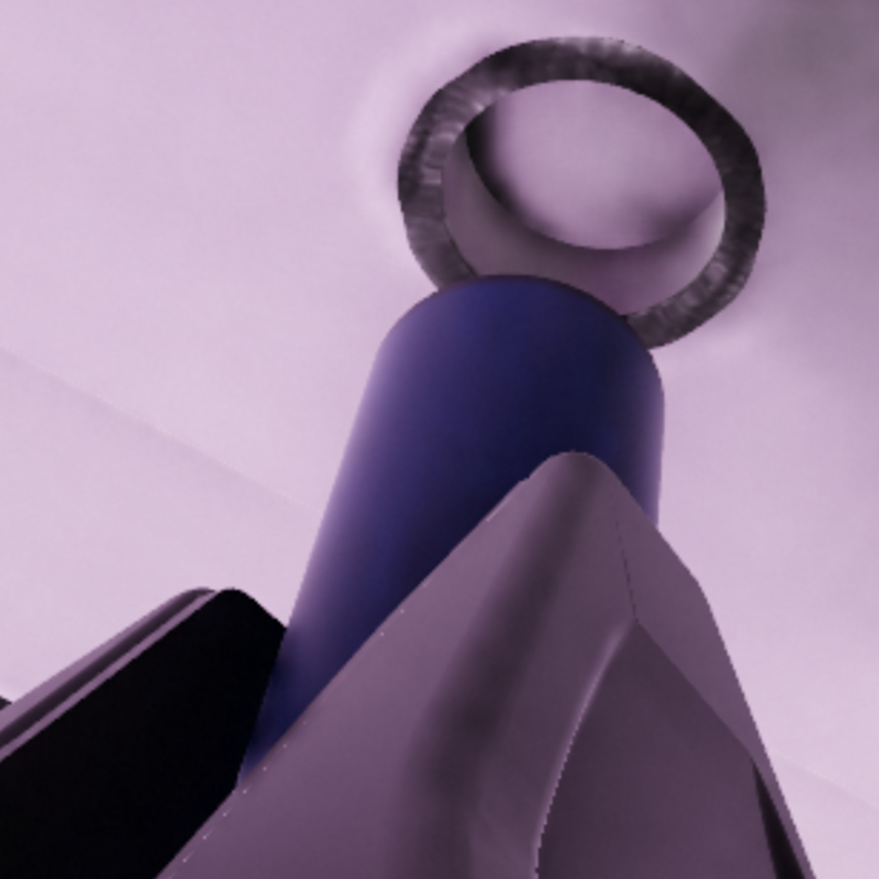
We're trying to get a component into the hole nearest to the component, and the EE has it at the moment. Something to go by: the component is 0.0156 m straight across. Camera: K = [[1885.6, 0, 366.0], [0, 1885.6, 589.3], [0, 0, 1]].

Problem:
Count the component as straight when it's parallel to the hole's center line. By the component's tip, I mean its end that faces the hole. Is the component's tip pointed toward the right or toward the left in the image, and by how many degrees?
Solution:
Toward the left, 1.9°
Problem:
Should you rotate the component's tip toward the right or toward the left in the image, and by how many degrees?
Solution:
Toward the right, 1.9°
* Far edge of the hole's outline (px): (551, 320)
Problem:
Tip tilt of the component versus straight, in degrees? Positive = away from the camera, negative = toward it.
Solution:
+10.1°
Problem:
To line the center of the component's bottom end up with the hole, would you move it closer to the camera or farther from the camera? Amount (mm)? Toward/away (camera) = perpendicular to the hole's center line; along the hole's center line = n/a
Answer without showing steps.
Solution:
0.4 mm closer
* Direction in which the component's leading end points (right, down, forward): [0.16, -0.58, 0.80]
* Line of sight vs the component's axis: 30.5 deg
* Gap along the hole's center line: 18.0 mm
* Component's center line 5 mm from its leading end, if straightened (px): (499, 467)
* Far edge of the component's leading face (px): (486, 524)
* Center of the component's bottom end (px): (515, 404)
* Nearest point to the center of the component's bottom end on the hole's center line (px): (531, 402)
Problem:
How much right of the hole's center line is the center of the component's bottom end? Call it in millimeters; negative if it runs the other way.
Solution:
-0.8
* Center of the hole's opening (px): (580, 209)
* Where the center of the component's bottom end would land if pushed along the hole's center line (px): (565, 211)
